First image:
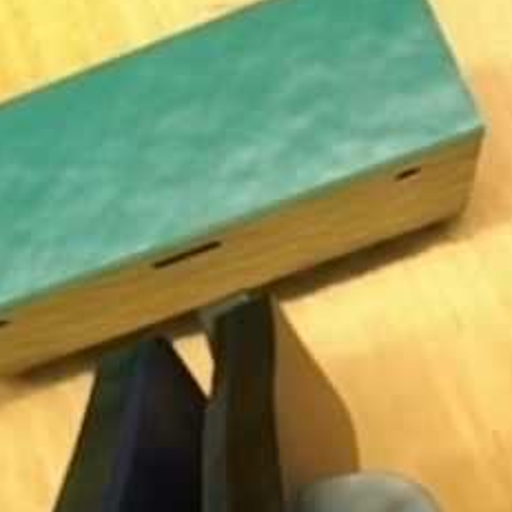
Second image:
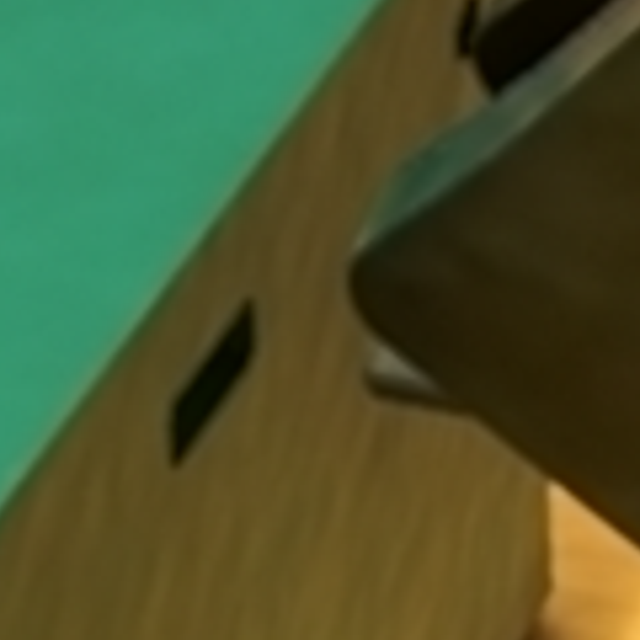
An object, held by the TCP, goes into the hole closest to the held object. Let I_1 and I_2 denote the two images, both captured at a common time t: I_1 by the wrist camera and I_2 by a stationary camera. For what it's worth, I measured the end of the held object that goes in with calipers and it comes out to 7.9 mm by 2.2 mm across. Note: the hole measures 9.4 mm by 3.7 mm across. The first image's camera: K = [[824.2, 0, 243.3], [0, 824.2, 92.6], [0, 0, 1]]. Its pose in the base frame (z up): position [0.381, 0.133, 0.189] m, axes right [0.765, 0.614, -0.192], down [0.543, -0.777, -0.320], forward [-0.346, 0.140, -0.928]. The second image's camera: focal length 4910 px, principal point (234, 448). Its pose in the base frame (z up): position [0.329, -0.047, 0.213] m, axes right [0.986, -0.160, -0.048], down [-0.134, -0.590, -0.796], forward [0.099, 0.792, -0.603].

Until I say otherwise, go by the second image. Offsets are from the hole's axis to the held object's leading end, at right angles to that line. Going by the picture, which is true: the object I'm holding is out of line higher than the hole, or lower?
higher
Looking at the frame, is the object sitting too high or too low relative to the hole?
Too high
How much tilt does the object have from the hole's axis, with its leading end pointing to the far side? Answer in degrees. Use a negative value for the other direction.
1
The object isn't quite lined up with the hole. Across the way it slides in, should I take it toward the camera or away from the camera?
toward
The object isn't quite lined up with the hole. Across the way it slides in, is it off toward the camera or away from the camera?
away
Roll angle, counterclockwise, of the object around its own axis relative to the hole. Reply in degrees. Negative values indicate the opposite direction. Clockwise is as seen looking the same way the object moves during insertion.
22
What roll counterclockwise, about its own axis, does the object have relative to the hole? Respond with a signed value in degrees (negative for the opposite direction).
22
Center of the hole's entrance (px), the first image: (186, 255)
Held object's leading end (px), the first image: (223, 296)
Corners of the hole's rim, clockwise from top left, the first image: (148, 265), (216, 240), (223, 244), (157, 269)
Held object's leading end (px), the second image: (389, 313)
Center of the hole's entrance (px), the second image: (212, 382)
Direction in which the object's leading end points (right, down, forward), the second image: [-0.91, -0.20, 0.37]
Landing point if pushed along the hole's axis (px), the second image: (243, 281)
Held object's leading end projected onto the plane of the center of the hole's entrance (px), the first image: (207, 242)
